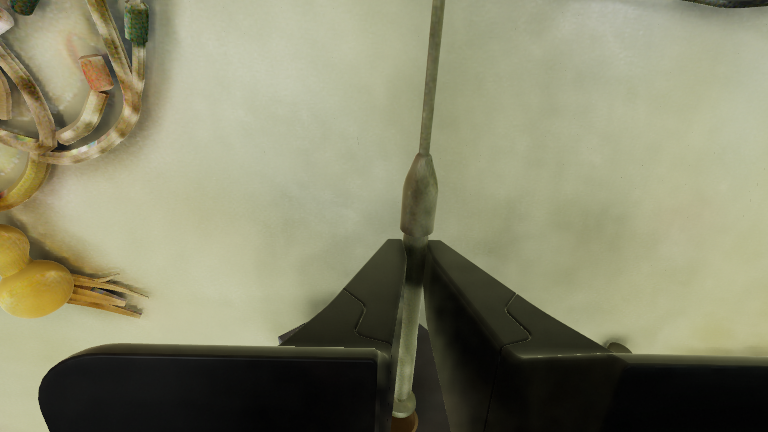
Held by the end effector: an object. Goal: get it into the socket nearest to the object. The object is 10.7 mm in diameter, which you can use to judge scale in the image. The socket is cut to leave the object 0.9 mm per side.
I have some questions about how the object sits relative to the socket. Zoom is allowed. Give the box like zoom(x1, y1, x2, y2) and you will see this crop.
zoom(320, 272, 480, 432)
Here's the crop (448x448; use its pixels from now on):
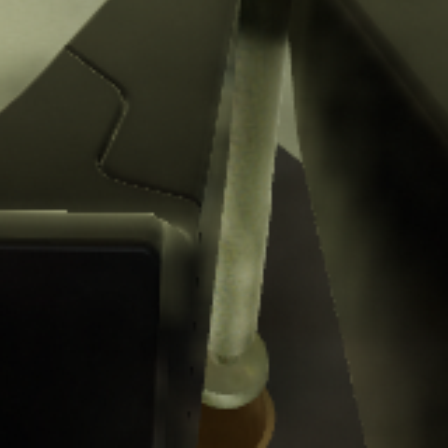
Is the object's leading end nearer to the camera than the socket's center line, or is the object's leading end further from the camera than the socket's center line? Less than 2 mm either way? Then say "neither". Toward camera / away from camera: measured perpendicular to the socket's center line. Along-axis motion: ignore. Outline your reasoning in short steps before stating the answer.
Leading end at (222, 375), socket at (213, 415)
Gap along the axis ≈ 1.2 mm
Pushed straight in, it lands at (222, 382)
Its miss has a component of 33.0 px further from the camera
Scale that way ≈ 7.65 px/mm
Offset = 33.0 / 7.65 = 4.3 mm
Answer: further
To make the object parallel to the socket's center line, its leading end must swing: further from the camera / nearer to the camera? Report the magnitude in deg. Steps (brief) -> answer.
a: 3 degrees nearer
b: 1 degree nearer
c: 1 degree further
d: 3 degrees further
Leading end at (222, 375)
50 mm back along its center line: (253, 53)
If it were straight, that would be at (210, 38)
The difference has a component of 14.4 px nearer to the camera
At about 6.47 px/mm, that's 14.4 / 6.47 = 2.2 mm
Its rear end leans asin(2.2 / 50) = 3° that way, so its leading end points further from the camera
Answer: a
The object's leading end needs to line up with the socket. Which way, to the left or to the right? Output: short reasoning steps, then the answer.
Leading end at (222, 375), socket at (213, 415)
Gap along the axis ≈ 1.2 mm
Pushed straight in, it lands at (222, 382)
Its miss has a component of 10.8 px to the right
Scale that way ≈ 8.51 px/mm
Offset = 10.8 / 8.51 = 1.3 mm
Answer: left
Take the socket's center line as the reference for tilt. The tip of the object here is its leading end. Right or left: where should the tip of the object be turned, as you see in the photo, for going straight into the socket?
right
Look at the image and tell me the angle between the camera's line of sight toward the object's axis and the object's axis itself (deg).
35 degrees
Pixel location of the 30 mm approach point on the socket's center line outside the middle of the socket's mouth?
(205, 228)
